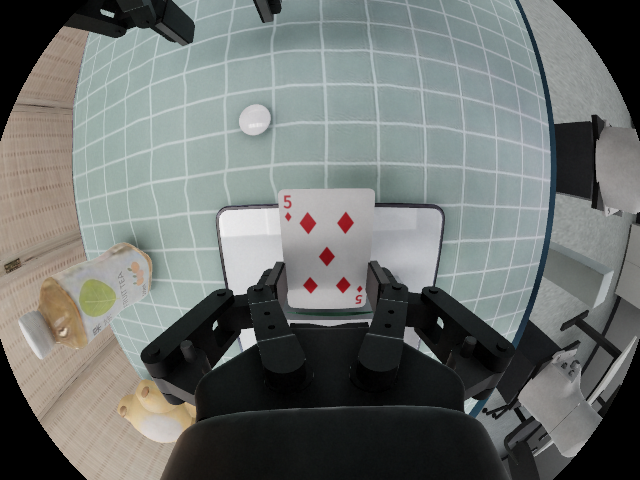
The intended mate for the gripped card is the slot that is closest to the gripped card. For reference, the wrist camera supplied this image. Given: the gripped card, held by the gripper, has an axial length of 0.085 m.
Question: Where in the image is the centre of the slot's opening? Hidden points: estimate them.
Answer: (335, 314)
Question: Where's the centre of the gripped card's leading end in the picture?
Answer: (326, 308)
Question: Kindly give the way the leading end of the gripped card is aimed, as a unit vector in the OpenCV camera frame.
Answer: [0.01, 0.91, 0.40]
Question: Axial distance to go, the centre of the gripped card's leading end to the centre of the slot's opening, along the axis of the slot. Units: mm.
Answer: 4 mm
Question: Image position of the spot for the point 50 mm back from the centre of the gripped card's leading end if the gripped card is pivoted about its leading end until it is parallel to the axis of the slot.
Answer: (326, 241)
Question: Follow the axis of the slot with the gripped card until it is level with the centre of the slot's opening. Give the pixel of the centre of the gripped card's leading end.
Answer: (326, 312)
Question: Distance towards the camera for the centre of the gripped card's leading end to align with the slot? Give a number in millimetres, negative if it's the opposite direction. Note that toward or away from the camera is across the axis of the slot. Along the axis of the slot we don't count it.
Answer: 2
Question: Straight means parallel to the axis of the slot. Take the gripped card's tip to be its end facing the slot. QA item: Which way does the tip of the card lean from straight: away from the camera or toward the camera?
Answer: The tip leans 8° away from the camera.
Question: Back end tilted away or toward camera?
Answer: toward
